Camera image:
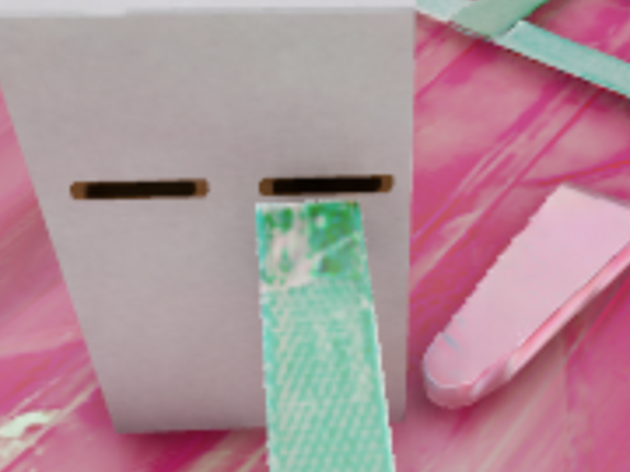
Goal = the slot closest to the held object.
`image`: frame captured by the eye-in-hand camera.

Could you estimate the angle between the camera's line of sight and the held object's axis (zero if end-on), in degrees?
40°
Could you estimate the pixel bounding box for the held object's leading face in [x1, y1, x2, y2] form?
[256, 199, 358, 209]
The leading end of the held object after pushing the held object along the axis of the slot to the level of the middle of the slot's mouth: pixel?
(305,152)
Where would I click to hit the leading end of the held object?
(307,204)
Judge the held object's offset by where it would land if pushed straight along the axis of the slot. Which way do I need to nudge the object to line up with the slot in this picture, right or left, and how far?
Right, 3 mm
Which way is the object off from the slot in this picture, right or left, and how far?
Left, 3 mm
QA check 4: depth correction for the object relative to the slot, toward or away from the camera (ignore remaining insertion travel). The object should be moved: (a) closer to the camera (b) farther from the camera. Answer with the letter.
b
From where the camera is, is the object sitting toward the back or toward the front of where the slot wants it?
front
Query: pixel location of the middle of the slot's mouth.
(326,185)
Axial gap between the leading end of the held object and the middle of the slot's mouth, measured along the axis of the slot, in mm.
12 mm
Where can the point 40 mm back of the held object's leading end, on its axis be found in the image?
(319,415)
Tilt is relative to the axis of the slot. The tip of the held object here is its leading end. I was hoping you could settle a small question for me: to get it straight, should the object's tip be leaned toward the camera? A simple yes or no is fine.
No
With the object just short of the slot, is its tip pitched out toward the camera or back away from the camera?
Out toward the camera
